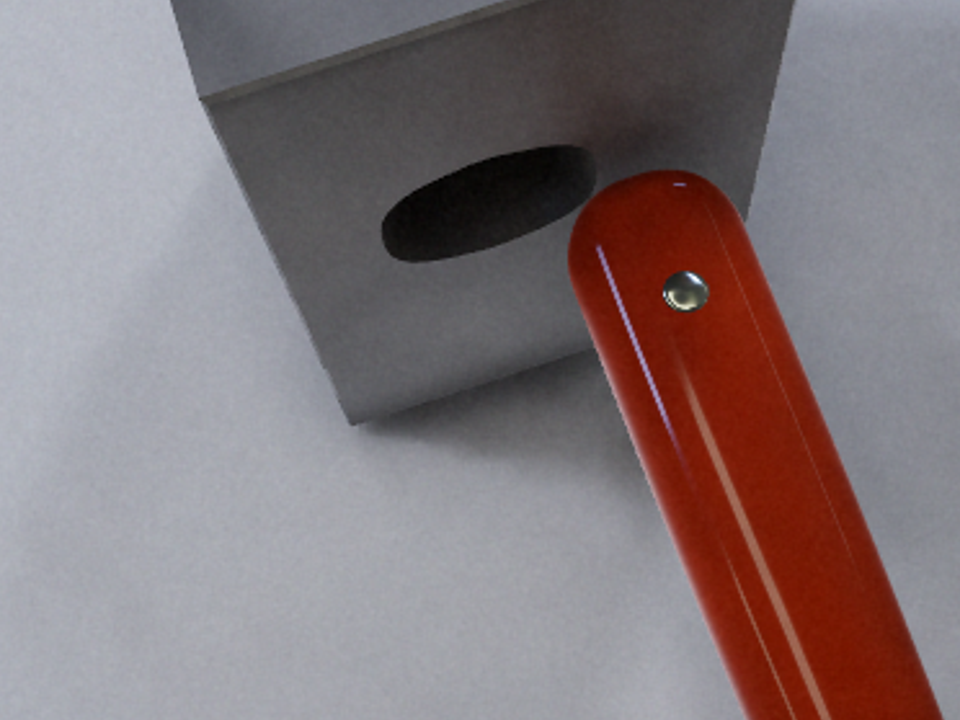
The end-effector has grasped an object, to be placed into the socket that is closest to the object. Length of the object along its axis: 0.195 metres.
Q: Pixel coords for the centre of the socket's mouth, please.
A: (490, 205)

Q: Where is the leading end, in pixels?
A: (628, 185)

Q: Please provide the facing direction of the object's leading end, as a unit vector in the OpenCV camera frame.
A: [-0.29, -0.88, 0.37]

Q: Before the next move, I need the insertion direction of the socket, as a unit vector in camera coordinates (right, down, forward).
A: [-0.30, -0.88, 0.37]

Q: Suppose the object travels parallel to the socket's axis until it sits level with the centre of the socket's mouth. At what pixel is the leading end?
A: (618, 159)

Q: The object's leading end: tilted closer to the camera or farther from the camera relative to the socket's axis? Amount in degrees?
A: 0 degrees

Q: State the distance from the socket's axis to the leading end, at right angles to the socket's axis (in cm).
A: 1.49
